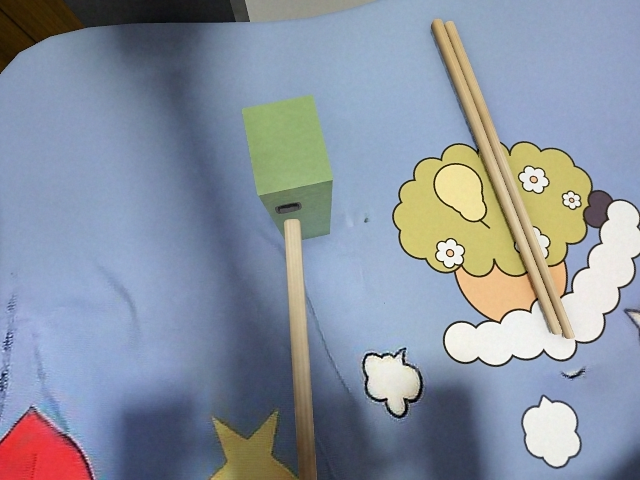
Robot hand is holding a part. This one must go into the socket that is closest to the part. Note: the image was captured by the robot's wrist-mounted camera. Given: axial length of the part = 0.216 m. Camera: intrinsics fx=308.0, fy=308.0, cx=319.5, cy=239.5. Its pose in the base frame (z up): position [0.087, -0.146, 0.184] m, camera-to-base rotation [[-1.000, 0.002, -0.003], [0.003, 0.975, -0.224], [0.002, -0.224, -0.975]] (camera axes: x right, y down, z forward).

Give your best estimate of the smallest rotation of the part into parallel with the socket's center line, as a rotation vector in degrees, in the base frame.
[4, 1, 8]
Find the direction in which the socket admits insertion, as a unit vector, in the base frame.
[0.21, -0.98, 0.00]
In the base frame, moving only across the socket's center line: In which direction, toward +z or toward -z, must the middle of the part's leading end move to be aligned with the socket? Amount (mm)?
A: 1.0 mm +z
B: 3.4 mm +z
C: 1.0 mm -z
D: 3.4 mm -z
D
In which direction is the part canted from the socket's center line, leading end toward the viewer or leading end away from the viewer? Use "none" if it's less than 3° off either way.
toward
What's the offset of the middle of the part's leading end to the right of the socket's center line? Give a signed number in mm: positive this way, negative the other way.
0.4
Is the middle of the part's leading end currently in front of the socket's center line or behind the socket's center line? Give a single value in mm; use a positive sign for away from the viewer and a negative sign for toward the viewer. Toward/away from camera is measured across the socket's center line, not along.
-3.4
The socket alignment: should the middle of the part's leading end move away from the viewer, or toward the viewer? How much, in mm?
away, 3.4 mm
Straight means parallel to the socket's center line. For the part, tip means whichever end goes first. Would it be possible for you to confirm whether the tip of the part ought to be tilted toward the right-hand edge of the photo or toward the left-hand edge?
It ought to be tilted toward the left-hand edge.
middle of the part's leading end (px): (292, 220)
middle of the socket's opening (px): (288, 208)
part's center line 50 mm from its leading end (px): (300, 353)
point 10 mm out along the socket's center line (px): (293, 231)
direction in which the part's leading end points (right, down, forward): [-0.07, -0.99, 0.16]
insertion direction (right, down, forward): [-0.21, -0.95, 0.22]
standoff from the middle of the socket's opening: 6.5 mm
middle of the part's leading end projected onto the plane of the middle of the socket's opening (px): (289, 205)
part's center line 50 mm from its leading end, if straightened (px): (319, 352)
